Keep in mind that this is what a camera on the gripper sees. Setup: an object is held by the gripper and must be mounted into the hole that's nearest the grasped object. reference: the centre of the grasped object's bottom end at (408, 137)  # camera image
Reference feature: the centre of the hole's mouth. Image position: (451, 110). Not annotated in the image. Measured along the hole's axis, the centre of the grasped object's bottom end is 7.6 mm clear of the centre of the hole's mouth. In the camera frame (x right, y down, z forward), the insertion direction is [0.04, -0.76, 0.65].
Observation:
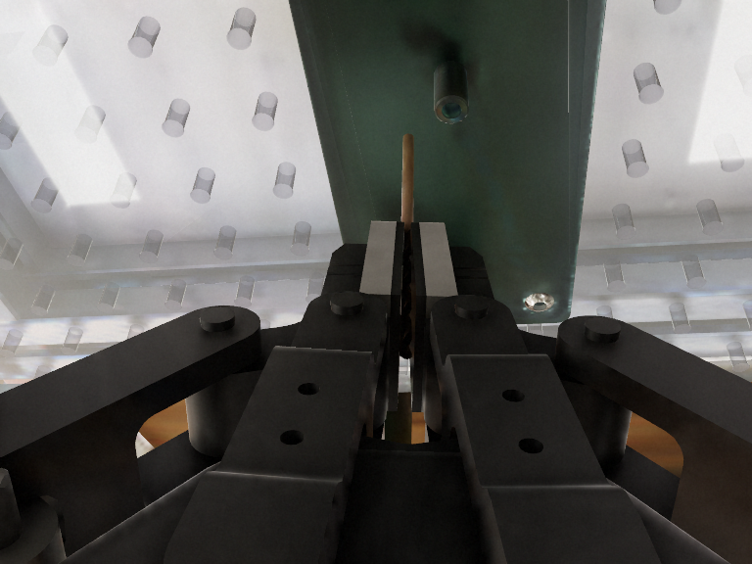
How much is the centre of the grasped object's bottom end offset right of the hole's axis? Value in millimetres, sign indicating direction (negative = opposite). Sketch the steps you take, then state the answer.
Leading end at (408, 137), hole at (451, 110)
Gap along the axis ≈ 7.6 mm
Pushed straight in, it lands at (409, 116)
Its miss has a component of 42.6 px left
Scale that way ≈ 4.34 px/mm
Offset = 42.6 / 4.34 = 9.8 mm
Answer: -9.8
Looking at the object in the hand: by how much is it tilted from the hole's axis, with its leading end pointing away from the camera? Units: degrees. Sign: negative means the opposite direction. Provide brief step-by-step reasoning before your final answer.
Leading end at (408, 137)
50 mm back along its center line: (405, 313)
If it were straight, that would be at (404, 311)
The difference has a component of 2.1 px farther from the camera
At about 3.37 px/mm, that's 2.1 / 3.37 = 0.6 mm
Its back end leans asin(0.6 / 50) = 1° that way, so its leading end points closer to the camera
Answer: -1
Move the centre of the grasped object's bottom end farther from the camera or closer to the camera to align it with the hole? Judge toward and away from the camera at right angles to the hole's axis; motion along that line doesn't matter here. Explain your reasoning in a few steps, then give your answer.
Leading end at (408, 137), hole at (451, 110)
Gap along the axis ≈ 7.6 mm
Pushed straight in, it lands at (409, 116)
Its miss has a component of 4.8 px farther from the camera
Scale that way ≈ 3.53 px/mm
Offset = 4.8 / 3.53 = 1.4 mm
Answer: Closer
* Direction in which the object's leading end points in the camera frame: [0.04, -0.77, 0.64]
